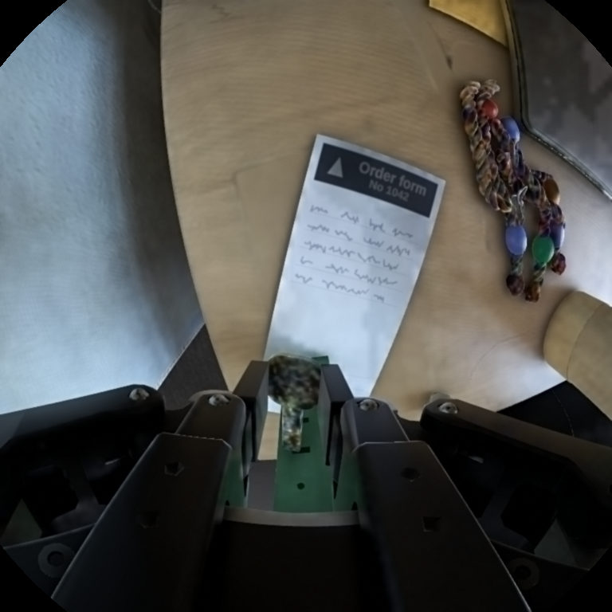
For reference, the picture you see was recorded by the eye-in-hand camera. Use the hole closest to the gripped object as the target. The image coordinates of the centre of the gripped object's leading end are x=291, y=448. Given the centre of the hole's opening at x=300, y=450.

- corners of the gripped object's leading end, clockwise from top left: x=284, y=443, x=300, y=447, x=299, y=452, x=282, y=448
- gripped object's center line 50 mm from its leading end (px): x=295, y=363
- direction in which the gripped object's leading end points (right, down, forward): [-0.06, 0.93, 0.35]
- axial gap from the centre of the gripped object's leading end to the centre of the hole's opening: 2.7 mm
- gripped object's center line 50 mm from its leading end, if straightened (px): x=269, y=365
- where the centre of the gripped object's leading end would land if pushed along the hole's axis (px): x=292, y=451
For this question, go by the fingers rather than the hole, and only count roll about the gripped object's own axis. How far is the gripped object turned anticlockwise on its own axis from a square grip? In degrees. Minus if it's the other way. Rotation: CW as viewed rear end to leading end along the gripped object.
-14
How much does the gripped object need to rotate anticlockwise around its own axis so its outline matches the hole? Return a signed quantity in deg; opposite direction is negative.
15
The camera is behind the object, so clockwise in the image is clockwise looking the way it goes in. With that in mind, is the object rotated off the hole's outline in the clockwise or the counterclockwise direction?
It's rotated off in the clockwise direction.
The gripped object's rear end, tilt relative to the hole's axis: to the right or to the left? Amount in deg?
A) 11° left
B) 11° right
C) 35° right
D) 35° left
B
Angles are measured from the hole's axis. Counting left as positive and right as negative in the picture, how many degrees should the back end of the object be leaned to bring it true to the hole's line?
11°
